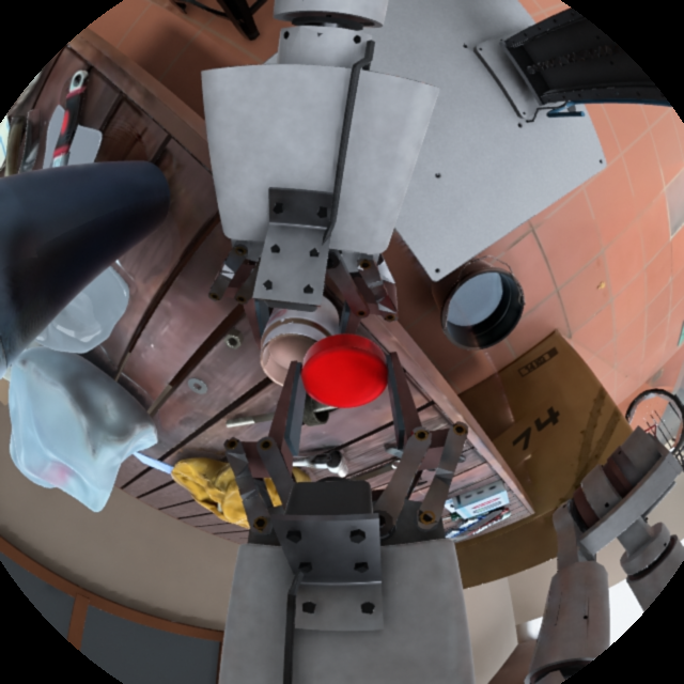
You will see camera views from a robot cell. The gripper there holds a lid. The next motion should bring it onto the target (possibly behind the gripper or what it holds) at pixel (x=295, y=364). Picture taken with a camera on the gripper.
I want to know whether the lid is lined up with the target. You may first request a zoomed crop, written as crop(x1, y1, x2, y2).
crop(200, 240, 480, 520)
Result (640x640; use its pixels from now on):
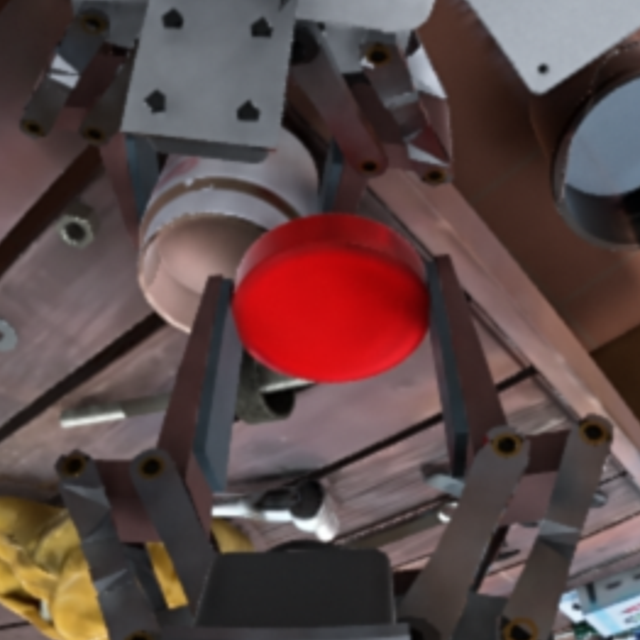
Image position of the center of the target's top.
[219, 282]
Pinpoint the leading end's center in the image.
[331, 290]
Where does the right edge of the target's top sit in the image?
[304, 291]
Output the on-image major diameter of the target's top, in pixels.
168
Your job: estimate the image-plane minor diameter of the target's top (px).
126
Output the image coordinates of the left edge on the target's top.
[136, 272]
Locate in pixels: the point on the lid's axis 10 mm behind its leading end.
[331, 314]
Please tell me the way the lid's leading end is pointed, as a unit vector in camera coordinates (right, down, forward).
[0.00, -0.61, 0.79]
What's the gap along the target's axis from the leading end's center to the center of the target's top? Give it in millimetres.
3 mm
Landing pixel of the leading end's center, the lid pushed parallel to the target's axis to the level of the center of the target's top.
[331, 283]
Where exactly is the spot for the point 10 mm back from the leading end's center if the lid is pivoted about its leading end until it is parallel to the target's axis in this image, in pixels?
[331, 314]
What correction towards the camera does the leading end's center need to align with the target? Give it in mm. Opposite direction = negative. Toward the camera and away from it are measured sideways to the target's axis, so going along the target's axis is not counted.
-4
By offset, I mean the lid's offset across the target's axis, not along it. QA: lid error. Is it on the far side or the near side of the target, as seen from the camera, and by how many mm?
Near side, 4 mm
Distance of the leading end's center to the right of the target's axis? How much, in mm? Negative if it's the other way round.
33
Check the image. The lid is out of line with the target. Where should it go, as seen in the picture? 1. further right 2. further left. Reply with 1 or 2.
2
